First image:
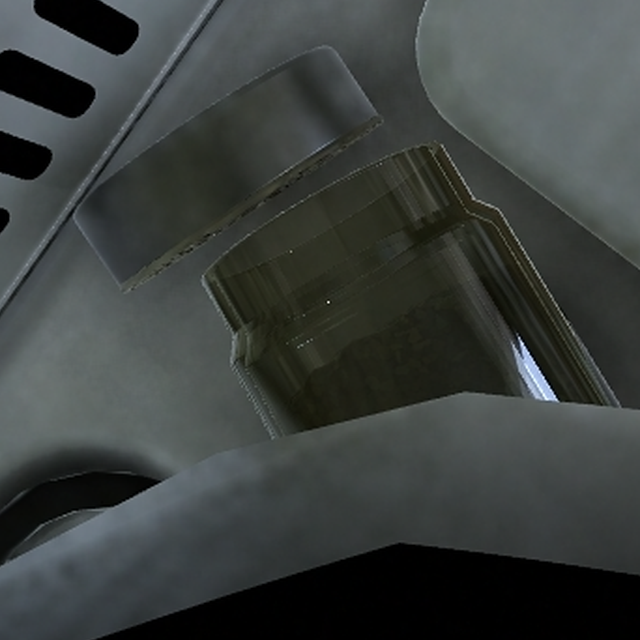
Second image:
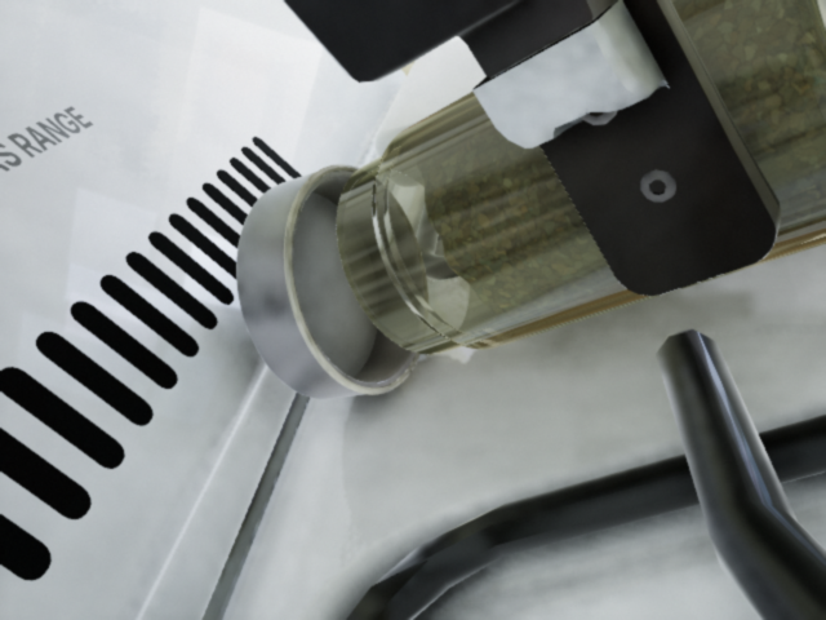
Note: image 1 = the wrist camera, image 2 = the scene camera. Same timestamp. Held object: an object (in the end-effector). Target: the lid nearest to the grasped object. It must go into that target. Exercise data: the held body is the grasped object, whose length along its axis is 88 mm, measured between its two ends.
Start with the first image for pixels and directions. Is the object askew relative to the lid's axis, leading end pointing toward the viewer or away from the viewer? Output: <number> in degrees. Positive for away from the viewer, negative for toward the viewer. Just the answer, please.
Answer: 9
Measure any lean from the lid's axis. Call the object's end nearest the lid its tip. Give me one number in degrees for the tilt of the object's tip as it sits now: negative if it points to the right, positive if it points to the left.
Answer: -4°
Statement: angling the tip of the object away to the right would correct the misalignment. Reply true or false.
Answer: false
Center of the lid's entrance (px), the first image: [253, 206]
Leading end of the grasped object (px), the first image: [321, 212]
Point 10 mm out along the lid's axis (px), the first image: [291, 263]
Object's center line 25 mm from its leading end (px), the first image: [408, 360]
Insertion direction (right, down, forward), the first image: [-0.56, -0.83, -0.05]
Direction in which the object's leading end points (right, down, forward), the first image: [-0.50, -0.86, 0.11]
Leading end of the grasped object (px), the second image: [409, 257]
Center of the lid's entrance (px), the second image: [365, 278]
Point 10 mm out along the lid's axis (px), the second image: [407, 268]
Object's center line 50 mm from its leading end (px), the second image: [634, 159]
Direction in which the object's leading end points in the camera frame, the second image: [-0.73, 0.28, 0.62]
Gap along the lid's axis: 0.6 cm
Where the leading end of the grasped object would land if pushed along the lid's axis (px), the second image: [383, 263]
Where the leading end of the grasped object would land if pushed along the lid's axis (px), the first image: [297, 176]
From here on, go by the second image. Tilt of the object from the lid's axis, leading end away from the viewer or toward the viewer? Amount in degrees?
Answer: Away, 6°
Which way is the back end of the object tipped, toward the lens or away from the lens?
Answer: Toward the lens
